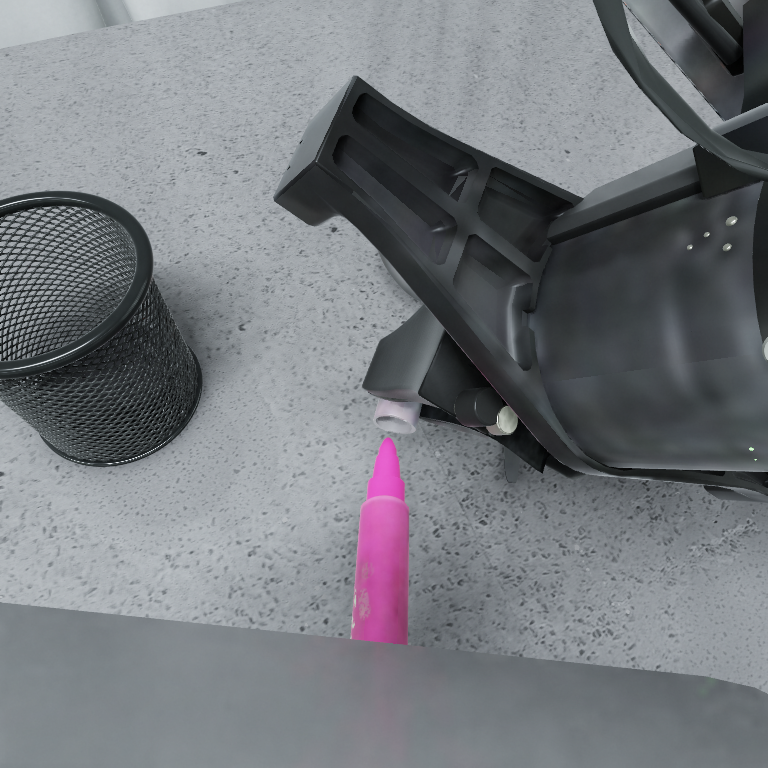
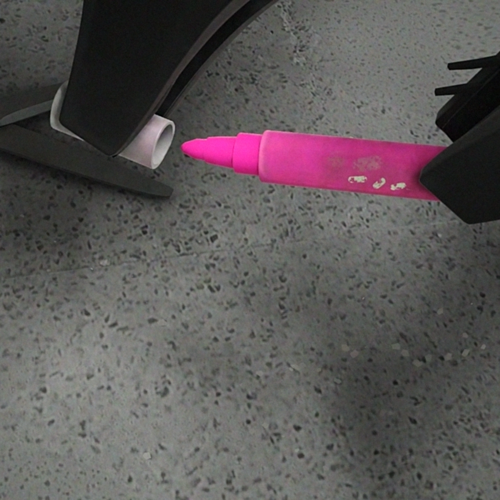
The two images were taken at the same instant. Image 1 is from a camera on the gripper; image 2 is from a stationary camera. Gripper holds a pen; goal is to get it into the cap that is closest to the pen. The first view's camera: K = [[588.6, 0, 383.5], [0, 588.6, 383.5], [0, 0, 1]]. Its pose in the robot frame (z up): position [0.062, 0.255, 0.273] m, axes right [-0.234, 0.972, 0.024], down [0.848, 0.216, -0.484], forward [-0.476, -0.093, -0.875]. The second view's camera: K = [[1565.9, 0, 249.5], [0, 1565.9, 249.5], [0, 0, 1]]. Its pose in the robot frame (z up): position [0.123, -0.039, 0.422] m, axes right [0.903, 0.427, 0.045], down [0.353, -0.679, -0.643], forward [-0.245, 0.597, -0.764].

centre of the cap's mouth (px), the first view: (393, 424)
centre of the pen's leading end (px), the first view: (388, 438)
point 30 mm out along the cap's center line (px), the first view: (372, 509)
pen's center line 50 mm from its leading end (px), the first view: (381, 589)
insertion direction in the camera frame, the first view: [0.24, -0.87, 0.44]
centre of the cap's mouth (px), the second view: (162, 144)
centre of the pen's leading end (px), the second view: (181, 147)
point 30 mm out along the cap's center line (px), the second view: (255, 182)
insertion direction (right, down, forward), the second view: [-0.90, -0.38, 0.21]
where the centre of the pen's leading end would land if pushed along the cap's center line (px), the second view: (162, 139)
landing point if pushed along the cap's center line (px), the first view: (392, 421)
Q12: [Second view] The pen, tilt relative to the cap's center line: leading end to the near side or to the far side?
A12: far side
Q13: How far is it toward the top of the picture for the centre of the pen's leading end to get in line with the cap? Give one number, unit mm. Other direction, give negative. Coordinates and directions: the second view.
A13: -1.1
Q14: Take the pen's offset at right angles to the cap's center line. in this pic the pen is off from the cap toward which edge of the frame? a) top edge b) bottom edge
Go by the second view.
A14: a
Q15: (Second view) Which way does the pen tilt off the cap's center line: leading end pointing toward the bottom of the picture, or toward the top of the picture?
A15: down
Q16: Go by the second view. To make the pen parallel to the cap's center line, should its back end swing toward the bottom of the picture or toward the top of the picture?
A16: down
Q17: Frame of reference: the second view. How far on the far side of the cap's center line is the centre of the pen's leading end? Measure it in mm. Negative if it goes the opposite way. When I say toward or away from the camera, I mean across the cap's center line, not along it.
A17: -2.1
